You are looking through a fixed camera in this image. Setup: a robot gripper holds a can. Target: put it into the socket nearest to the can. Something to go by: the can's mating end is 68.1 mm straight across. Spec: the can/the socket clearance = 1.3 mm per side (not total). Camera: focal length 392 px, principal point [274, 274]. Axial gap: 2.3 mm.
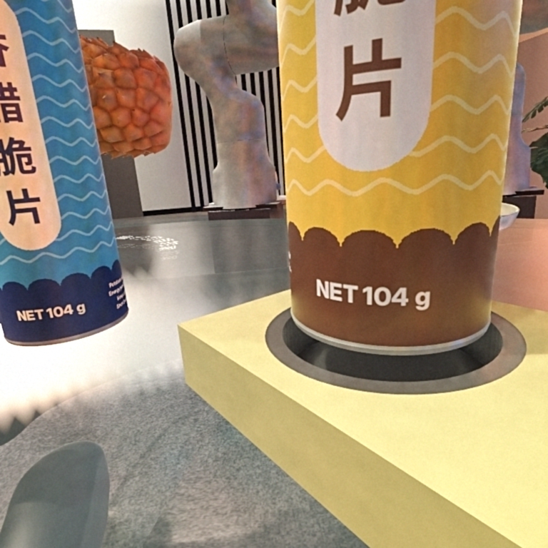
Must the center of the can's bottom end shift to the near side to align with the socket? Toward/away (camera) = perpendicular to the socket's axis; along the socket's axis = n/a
yes
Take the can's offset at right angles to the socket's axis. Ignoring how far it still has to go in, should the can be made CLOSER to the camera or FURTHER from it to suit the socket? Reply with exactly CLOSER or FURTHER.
CLOSER
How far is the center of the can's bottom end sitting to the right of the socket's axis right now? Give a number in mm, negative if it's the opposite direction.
-0.1
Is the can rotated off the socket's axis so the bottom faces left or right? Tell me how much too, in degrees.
left, 1°
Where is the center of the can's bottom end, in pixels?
[384, 311]
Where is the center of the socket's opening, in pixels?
[384, 327]
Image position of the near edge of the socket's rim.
[384, 381]
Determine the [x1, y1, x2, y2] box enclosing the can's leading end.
[291, 283, 489, 356]
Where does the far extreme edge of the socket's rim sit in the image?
[384, 294]
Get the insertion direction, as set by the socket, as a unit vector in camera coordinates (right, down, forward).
[0.07, 0.96, 0.26]
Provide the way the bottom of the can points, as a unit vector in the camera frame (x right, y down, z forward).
[0.06, 0.96, 0.28]
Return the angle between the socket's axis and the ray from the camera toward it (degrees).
67°
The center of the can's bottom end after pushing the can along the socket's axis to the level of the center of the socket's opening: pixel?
[384, 317]
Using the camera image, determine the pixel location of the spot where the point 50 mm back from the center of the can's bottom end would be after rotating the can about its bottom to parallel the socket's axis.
[384, 169]
